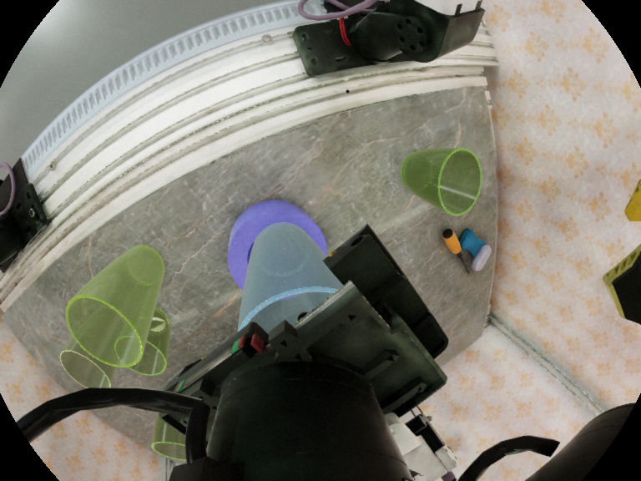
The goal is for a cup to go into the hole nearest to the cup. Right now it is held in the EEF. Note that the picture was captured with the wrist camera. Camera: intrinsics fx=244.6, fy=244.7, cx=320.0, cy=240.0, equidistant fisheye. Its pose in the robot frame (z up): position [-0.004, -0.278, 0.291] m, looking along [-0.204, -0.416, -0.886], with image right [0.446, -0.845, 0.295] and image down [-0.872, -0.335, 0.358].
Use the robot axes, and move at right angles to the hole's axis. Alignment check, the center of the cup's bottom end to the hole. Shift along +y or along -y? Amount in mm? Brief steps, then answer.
Move right ≈ -7.0 mm, along [0.67, -0.74, 0.00]
Move to the far side ≈ 10.7 mm, along [-0.74, -0.67, 0.00]
y: -7.0 × -0.74 + 10.7 × -0.67 = -2.0 mm
So: -y, 2.0 mm
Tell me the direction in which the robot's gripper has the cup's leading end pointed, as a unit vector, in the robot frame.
[0.04, -0.05, -1.00]
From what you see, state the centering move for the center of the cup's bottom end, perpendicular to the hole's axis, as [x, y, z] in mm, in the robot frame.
[-12.6, -2.0, 0.0]
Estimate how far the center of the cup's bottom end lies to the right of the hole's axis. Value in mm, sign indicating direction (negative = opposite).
+7.0
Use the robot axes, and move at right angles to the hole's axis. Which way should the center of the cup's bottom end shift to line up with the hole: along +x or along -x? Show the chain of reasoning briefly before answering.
Move right ≈ -7.0 mm, along [0.67, -0.74, 0.00]
Move to the far side ≈ 10.7 mm, along [-0.74, -0.67, 0.00]
x: -7.0 × 0.67 + 10.7 × -0.74 = -12.6 mm
So: -x
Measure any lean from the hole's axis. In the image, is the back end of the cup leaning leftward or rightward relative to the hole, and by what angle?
Leftward, 3°
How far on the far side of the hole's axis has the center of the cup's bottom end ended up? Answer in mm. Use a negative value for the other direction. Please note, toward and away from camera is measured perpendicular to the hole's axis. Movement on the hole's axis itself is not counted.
-10.7
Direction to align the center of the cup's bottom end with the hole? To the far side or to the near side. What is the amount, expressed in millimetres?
Far side, 10.7 mm
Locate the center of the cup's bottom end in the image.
(282, 250)
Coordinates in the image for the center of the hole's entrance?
(278, 259)
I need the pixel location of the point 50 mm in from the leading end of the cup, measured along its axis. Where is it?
(287, 273)
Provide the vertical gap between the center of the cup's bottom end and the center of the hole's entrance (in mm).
3.7 mm
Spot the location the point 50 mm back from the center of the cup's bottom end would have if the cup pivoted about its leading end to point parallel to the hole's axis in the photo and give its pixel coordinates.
(291, 272)
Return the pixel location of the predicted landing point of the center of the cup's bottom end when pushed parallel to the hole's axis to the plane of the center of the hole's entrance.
(281, 248)
